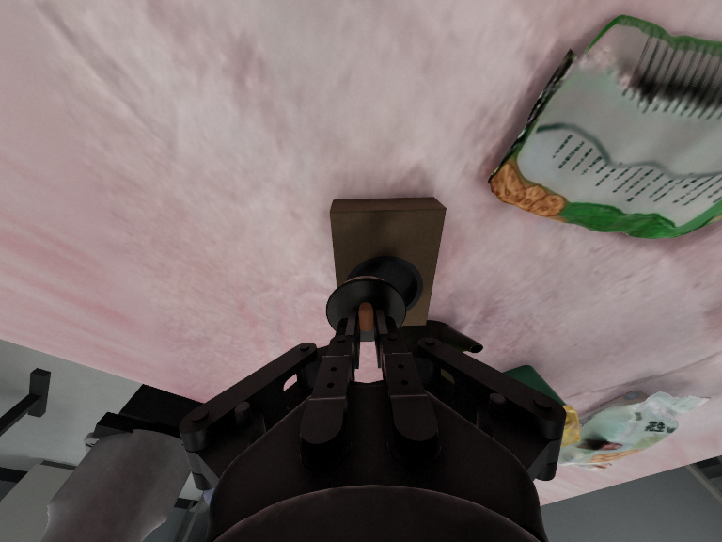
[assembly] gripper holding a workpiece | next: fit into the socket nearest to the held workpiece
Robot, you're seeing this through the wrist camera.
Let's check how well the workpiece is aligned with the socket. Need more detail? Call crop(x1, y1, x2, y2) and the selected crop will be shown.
crop(280, 200, 450, 370)
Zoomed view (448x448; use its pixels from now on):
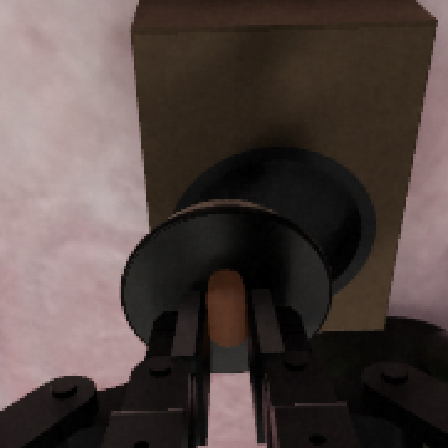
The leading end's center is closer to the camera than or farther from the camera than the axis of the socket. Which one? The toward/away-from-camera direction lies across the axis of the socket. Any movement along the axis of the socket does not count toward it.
closer
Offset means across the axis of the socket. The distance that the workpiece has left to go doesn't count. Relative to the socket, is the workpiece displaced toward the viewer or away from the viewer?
Toward the viewer
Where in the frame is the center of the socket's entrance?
(272, 238)
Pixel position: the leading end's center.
(225, 268)
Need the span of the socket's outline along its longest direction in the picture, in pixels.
178 px
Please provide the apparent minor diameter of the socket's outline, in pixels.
143 px
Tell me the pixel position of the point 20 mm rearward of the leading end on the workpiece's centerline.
(227, 315)
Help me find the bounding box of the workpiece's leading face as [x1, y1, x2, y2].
[143, 198, 308, 330]
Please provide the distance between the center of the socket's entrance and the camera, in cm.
20.6 cm
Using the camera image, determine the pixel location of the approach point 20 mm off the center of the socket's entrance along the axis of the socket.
(279, 277)
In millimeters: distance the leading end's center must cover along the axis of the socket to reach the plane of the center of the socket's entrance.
24.3 mm
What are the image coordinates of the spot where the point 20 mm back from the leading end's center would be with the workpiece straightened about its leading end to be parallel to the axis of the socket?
(228, 317)
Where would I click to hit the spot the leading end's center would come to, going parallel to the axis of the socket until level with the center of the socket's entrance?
(222, 221)
